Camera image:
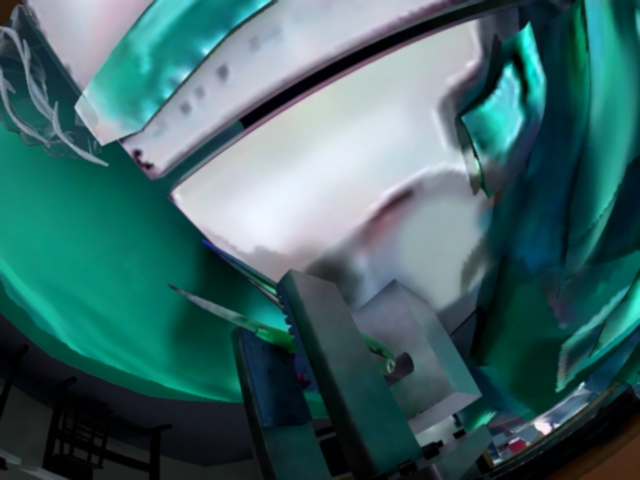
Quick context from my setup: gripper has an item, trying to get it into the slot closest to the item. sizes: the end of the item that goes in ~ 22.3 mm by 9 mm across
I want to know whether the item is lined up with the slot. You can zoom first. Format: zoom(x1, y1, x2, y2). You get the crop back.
zoom(360, 330, 460, 430)
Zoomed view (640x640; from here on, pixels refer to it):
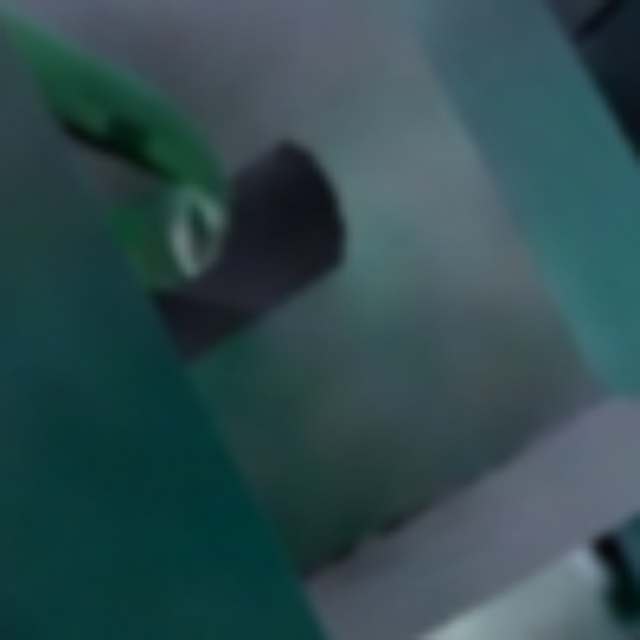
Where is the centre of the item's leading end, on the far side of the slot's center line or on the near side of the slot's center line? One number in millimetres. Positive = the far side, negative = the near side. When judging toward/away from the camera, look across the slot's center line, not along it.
1.5
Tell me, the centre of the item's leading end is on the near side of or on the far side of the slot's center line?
Far side
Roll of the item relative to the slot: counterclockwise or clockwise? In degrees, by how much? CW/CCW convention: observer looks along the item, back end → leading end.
0°
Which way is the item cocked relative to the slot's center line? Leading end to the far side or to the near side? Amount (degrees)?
3° to the near side
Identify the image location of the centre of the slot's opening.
(212, 269)
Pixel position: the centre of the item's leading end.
(186, 233)
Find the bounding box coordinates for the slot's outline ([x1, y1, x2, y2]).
[91, 144, 343, 390]
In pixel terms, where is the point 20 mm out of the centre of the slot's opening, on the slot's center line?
(69, 230)
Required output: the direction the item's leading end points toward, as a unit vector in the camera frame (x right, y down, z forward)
[0.72, 0.52, 0.46]
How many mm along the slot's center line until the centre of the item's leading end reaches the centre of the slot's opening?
3.1 mm
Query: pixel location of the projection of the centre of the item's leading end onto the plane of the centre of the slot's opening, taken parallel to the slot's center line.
(207, 238)
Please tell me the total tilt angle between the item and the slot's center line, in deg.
5
